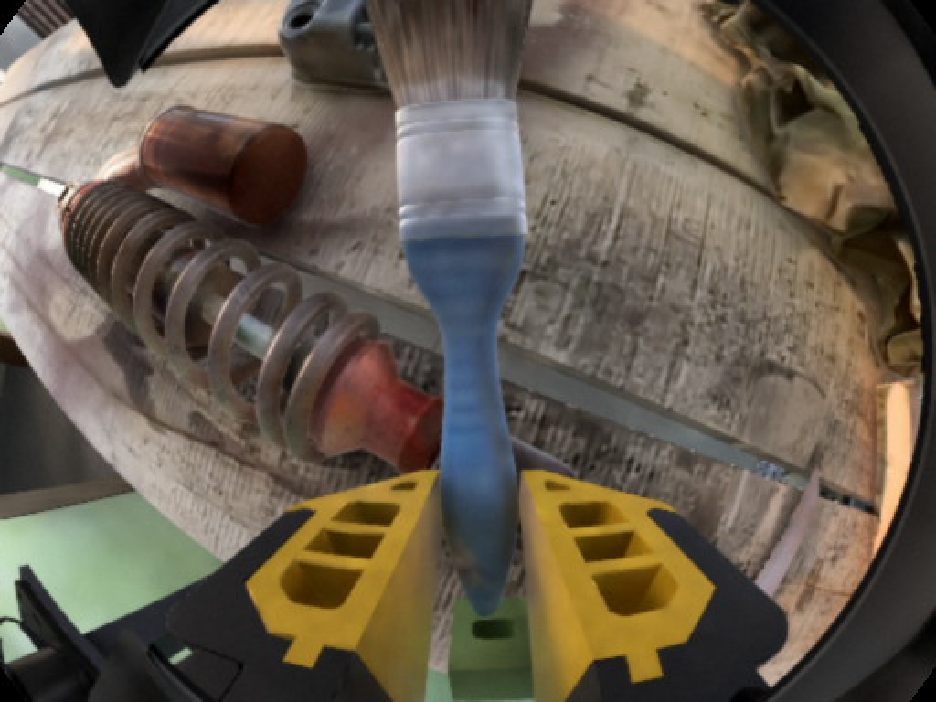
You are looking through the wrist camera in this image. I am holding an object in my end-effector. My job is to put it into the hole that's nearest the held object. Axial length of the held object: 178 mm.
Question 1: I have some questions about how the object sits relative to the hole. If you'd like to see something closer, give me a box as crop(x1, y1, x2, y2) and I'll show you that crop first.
crop(380, 490, 570, 680)
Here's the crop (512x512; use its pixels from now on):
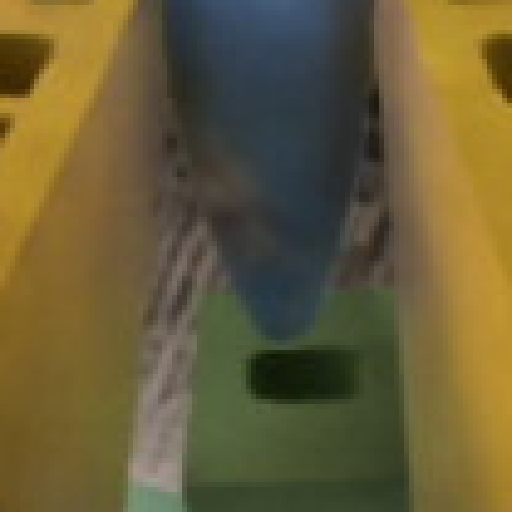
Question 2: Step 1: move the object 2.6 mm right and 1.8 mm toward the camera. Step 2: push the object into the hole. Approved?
No. Tilt the object's rear end 3.9 degrees toward the camera, pivoting on its leading end. Then make that move, and guide it straight in.
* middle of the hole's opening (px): (307, 374)
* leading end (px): (283, 338)
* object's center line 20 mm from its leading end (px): (276, 207)
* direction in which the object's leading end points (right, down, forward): [0.06, 0.99, 0.13]
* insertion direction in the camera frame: [0.04, 0.98, 0.20]
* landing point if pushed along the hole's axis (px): (284, 362)
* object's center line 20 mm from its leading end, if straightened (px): (280, 215)
